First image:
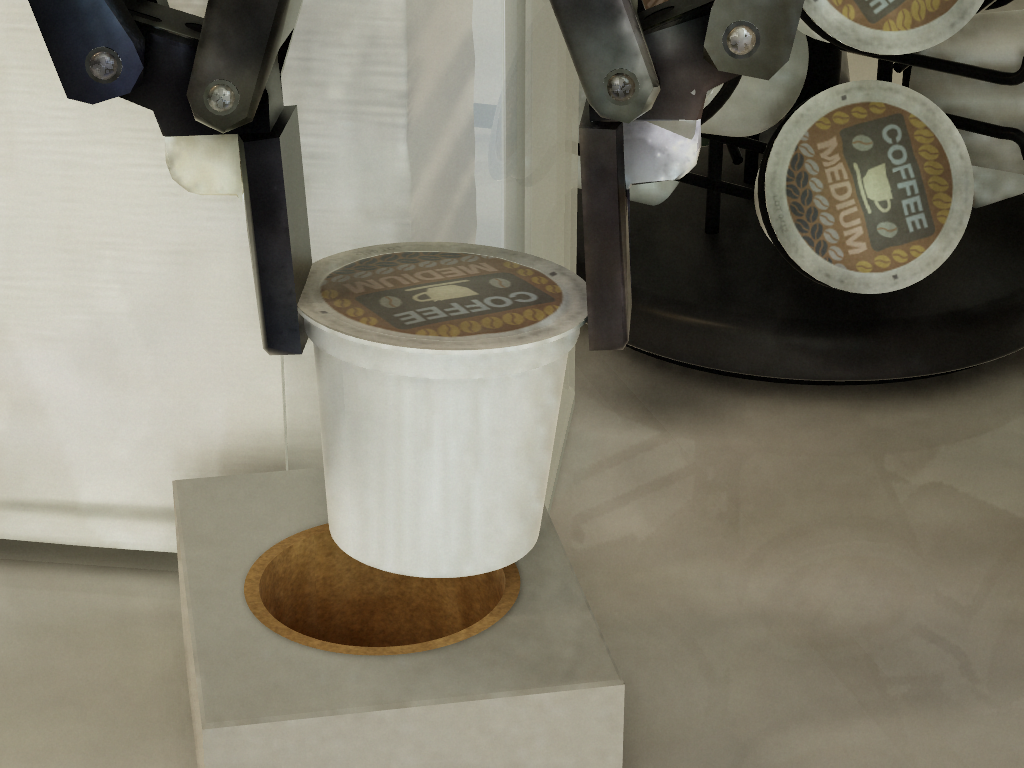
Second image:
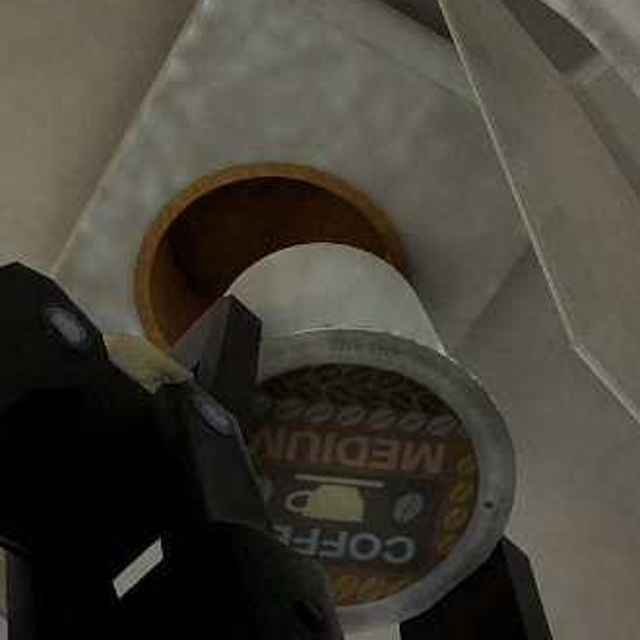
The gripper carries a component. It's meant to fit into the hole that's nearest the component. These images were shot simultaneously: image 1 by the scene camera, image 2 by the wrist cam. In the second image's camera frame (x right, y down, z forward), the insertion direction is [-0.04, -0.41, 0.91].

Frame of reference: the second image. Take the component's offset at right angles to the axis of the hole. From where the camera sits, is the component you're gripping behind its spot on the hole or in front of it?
Behind

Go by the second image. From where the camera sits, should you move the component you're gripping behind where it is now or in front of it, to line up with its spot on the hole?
In front

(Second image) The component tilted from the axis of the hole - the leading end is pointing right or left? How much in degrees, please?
Left, 3°

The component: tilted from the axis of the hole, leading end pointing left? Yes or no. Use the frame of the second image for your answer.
Yes
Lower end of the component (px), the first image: (434, 531)
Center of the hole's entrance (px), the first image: (382, 581)
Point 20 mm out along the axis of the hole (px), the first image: (380, 480)
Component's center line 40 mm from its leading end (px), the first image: (441, 318)
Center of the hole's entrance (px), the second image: (273, 291)
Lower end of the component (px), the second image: (319, 338)
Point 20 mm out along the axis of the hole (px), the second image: (268, 346)
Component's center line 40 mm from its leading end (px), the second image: (334, 471)
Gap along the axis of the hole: 9 mm
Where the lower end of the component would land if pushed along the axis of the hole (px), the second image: (319, 314)
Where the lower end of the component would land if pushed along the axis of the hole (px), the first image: (434, 576)

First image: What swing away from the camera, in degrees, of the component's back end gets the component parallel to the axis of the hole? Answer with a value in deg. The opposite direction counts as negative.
-2

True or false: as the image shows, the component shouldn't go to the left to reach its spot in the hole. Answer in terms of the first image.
False

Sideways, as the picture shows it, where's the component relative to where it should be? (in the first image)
Too far right
